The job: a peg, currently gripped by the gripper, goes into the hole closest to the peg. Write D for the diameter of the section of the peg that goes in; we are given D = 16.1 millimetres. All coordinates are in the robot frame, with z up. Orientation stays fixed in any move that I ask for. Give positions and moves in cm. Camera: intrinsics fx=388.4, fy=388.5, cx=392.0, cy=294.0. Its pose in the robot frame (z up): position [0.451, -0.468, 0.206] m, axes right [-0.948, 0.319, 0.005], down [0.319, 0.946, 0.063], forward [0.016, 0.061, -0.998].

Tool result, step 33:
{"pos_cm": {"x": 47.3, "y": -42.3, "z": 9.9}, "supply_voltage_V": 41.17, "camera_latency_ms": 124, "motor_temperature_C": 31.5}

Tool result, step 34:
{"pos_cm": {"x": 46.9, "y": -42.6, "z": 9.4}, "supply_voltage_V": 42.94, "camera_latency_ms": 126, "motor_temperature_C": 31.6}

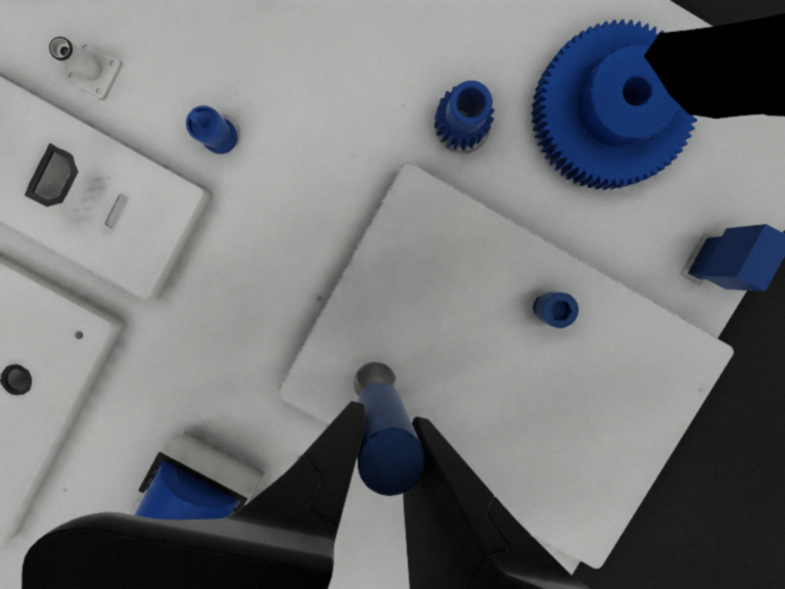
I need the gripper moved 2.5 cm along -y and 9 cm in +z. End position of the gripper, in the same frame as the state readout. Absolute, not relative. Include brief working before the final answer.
Now at {"x": 46.9, "y": -42.6, "z": 9.4}
Move by {"x": 0.0, "y": -2.5, "z": 9.0}
x: 46.9 + 0.0 = 46.9
y: -42.6 - 2.5 = -45.1
z: 9.4 + 9.0 = 18.4
So: {"x": 46.9, "y": -45.1, "z": 18.4}
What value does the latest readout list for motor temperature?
31.6 C
